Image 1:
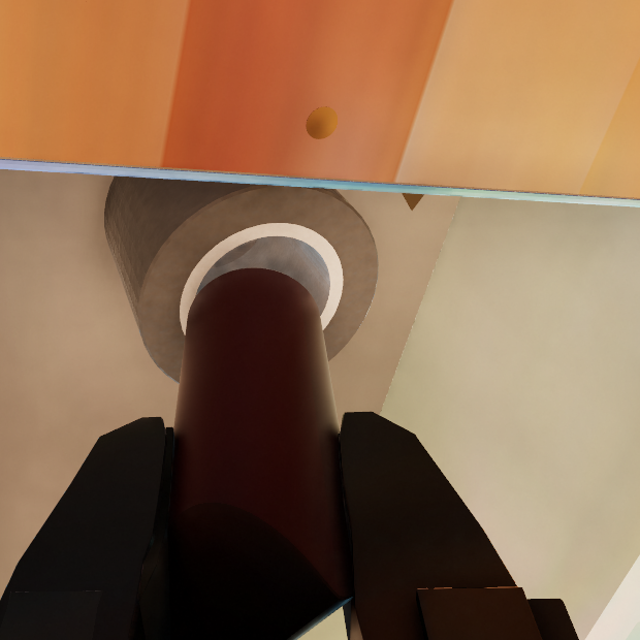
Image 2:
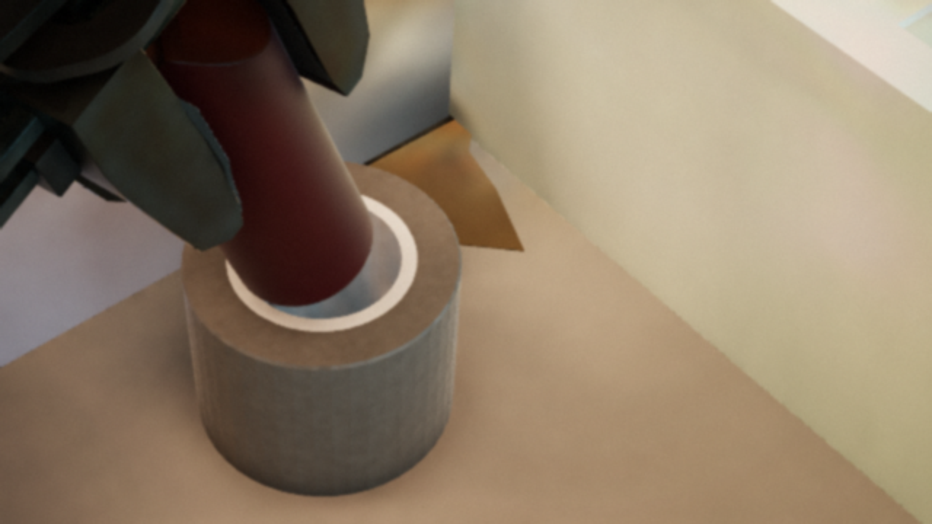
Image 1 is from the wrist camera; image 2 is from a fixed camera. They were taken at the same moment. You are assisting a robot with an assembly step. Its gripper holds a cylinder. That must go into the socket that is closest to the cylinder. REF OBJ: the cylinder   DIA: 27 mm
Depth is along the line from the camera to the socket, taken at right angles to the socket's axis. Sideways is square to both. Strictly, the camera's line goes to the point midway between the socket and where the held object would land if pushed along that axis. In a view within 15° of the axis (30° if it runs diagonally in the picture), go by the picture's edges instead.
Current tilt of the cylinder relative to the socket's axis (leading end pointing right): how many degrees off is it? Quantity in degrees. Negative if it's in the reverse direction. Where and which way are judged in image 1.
14
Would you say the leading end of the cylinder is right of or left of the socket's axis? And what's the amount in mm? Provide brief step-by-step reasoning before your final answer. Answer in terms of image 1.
Leading end at (253, 325), socket at (263, 299)
Gap along the axis ≈ 7.9 mm
Pushed straight in, it lands at (241, 303)
Its miss has a component of 20.9 px left
Scale that way ≈ 4.74 px/mm
Offset = 20.9 / 4.74 = 4.4 mm
Answer: Left, 4.4 mm
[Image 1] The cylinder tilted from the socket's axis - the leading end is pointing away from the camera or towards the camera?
Away
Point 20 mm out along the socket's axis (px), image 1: (298, 356)
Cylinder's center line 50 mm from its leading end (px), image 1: (257, 503)
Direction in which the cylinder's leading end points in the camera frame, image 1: [0.05, -0.46, 0.89]
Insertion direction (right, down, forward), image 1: [-0.26, -0.50, 0.82]
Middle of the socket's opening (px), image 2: (322, 257)
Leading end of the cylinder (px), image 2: (304, 244)
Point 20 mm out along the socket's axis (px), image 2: (319, 184)
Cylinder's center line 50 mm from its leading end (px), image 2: (212, 90)
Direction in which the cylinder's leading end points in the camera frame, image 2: [0.21, 0.48, 0.85]
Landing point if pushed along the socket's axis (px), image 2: (305, 272)
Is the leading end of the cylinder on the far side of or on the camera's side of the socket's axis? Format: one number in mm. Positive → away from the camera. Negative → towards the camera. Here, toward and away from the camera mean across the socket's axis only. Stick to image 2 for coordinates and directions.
-3.6
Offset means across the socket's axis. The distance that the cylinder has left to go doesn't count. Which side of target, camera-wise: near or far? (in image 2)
Near.
